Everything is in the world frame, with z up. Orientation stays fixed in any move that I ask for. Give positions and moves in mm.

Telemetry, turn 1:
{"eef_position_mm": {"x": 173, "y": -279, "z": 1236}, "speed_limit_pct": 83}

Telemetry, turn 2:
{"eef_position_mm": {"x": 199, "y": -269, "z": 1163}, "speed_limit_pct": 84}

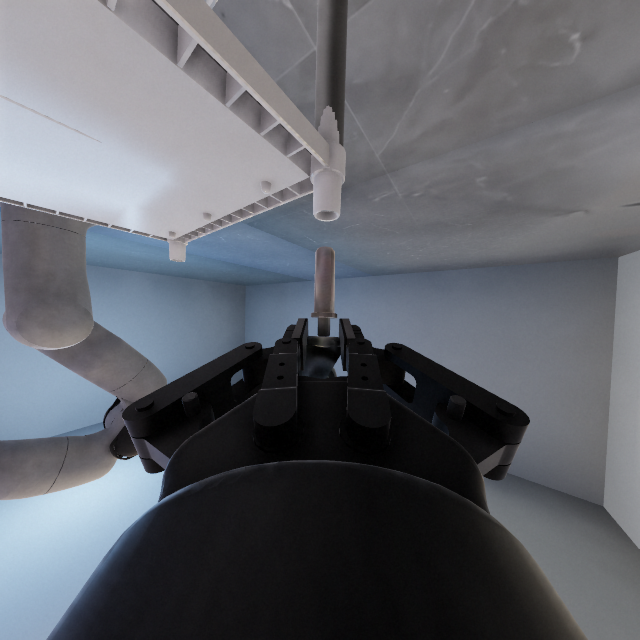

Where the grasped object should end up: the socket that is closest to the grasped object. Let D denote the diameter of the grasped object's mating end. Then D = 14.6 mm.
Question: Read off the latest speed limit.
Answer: 84%

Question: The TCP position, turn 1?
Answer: {"x": 173, "y": -279, "z": 1236}
